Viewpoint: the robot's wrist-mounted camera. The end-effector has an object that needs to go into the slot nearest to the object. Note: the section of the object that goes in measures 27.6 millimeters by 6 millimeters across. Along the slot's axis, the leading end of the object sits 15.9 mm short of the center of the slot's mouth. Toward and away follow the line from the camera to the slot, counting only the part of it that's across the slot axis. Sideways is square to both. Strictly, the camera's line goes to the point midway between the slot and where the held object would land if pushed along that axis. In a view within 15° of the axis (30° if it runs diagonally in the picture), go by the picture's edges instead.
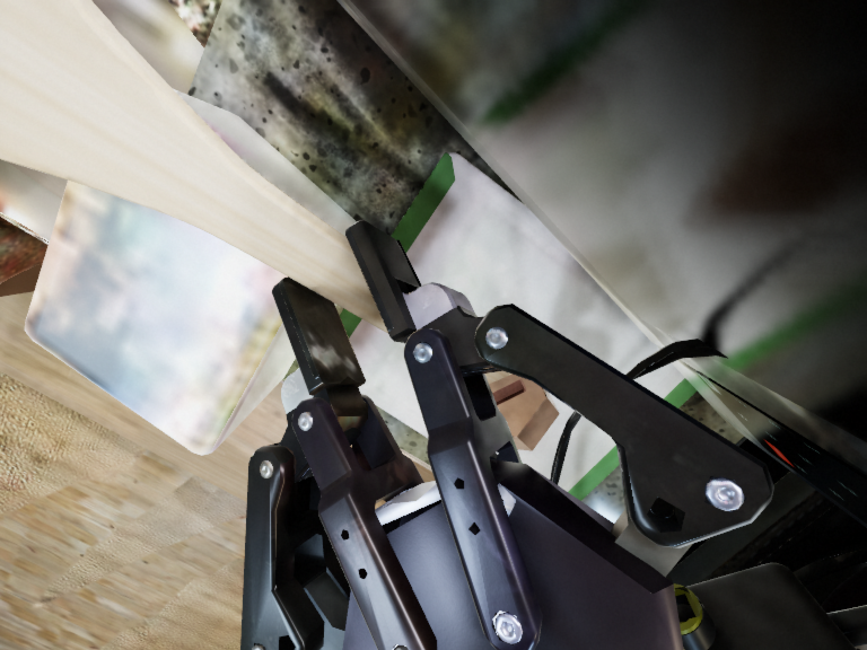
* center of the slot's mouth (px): (501, 395)
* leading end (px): (502, 374)
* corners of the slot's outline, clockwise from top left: (478, 400), (520, 379), (525, 391), (482, 412)
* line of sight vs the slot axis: 33.7 degrees
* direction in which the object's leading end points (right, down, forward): [0.51, 0.34, 0.79]
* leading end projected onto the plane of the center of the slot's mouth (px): (511, 385)
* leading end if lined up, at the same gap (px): (491, 385)
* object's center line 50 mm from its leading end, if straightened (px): (465, 331)

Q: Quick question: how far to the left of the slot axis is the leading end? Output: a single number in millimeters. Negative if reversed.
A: -9.7

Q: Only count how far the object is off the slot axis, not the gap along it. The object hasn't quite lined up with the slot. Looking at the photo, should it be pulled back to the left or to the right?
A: It should be pulled back to the left.

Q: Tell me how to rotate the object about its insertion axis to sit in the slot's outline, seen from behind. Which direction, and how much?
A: Counterclockwise, 4.7 degrees

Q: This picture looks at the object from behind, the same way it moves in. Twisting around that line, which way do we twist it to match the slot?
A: Counterclockwise.

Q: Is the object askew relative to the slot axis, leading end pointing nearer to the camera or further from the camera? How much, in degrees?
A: further, 11.7 degrees

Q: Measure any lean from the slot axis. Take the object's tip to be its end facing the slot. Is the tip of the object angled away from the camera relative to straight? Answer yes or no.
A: yes
